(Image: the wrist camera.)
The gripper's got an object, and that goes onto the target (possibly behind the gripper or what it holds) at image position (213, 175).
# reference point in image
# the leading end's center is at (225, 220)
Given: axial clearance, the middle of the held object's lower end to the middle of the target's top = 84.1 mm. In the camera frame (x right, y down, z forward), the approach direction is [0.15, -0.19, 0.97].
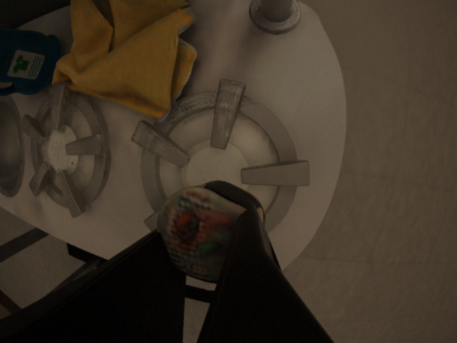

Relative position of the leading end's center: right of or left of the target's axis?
Right

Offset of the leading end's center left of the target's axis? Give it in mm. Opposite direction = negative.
-23

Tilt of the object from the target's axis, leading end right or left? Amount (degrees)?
Right, 1°
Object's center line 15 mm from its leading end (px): (217, 237)
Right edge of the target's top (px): (241, 176)
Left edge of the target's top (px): (186, 175)
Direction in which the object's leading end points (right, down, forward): [0.16, -0.19, 0.97]
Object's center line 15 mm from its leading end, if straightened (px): (218, 237)
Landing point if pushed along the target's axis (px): (243, 175)
